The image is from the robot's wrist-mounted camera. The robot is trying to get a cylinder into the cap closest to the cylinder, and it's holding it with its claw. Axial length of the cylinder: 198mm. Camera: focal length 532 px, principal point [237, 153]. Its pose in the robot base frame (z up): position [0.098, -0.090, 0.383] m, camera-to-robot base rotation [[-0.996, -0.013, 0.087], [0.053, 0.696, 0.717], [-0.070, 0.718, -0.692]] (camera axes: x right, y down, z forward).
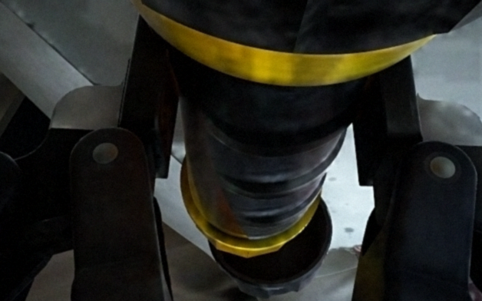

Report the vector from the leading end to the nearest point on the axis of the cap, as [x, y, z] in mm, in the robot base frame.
[-8.2, 0.8, 4.0]
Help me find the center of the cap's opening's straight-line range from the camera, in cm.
22.4 cm
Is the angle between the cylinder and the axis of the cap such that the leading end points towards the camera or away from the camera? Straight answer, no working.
Away
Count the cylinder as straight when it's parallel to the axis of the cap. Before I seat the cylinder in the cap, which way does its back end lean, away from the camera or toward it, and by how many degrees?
Toward the camera, by 10 degrees.
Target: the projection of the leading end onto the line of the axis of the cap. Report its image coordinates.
[268, 209]
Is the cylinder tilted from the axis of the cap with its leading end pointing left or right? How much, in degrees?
Left, 5°
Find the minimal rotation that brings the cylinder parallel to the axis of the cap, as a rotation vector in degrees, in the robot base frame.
[10, 1, 6]
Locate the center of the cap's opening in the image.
[269, 225]
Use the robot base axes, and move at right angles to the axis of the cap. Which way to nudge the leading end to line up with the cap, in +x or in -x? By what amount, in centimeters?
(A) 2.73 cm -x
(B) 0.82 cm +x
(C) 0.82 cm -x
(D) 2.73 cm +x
C
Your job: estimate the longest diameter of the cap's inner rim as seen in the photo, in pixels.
114 px
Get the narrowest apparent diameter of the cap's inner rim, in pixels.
104 px
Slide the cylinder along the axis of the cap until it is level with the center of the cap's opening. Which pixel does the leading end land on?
[249, 215]
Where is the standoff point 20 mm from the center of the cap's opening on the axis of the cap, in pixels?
[268, 203]
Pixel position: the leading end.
[247, 199]
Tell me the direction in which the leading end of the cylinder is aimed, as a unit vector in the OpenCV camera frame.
[-0.03, 0.38, 0.92]
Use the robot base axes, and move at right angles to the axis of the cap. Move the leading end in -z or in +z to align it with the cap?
+z
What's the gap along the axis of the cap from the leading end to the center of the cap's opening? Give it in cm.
1.47 cm
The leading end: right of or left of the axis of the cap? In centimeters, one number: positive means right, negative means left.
-0.78
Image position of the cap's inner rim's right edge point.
[326, 221]
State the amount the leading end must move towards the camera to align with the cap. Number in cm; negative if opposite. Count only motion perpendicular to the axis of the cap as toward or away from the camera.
0.49
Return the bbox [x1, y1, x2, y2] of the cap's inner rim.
[212, 175, 325, 279]
